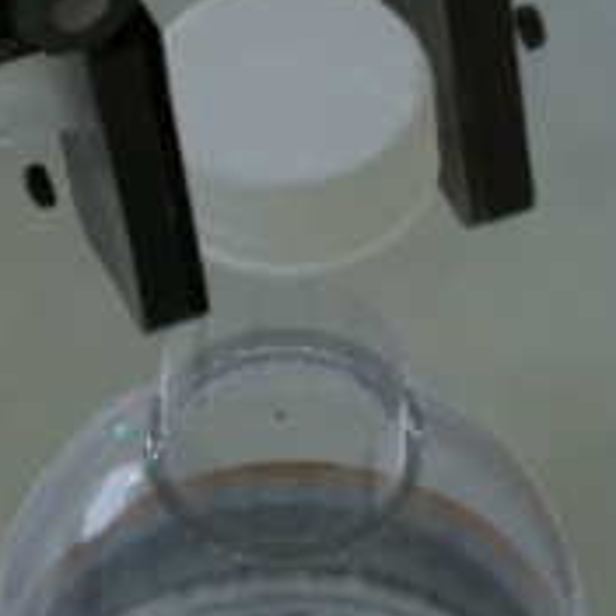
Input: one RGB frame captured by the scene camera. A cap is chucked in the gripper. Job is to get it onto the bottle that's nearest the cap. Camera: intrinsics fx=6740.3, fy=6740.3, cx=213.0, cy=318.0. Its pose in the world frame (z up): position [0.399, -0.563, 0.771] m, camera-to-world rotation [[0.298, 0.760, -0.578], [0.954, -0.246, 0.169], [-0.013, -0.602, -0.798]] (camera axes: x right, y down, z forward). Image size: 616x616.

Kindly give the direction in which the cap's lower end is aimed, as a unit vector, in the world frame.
[0.06, 0.00, -1.00]
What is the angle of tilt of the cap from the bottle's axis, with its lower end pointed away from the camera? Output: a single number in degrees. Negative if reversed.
-3
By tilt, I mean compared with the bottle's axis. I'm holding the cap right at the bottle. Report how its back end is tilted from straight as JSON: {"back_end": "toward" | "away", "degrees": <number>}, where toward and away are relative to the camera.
{"back_end": "away", "degrees": 3}
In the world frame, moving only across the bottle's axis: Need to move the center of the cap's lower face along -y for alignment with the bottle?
Yes
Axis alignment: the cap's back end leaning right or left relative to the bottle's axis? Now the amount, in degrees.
Left, 1 degree
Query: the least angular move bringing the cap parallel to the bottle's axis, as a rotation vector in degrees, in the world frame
[0, 4, 0]
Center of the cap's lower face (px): (290, 166)
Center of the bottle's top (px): (284, 435)
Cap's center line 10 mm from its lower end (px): (287, 96)
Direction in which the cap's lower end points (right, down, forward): [0.03, 0.65, 0.76]
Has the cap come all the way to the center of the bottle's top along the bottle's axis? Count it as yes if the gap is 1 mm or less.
No
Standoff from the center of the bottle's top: 43 mm
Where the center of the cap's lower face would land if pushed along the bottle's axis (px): (291, 432)
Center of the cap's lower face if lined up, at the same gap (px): (282, 168)
